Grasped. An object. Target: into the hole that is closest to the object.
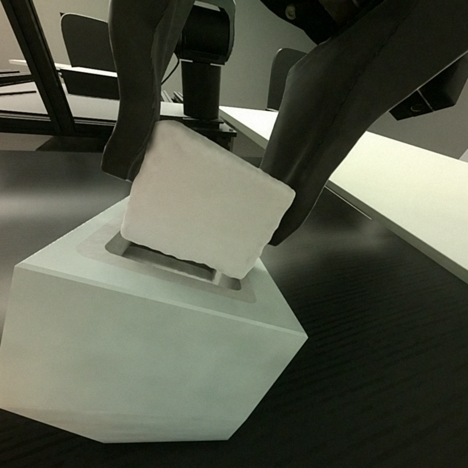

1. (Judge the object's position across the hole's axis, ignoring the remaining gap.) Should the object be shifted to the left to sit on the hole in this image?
Yes
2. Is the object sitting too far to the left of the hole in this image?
No
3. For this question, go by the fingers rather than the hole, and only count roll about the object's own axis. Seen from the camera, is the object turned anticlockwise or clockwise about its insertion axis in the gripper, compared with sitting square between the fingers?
Clockwise
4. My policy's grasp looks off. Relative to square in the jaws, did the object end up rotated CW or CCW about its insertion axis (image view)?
CW
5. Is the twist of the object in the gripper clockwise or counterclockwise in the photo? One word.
clockwise
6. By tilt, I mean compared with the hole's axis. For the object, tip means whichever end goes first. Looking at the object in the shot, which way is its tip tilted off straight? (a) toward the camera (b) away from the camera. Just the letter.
b
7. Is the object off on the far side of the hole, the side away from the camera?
No
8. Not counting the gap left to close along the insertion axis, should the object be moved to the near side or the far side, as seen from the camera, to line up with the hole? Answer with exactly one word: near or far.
far
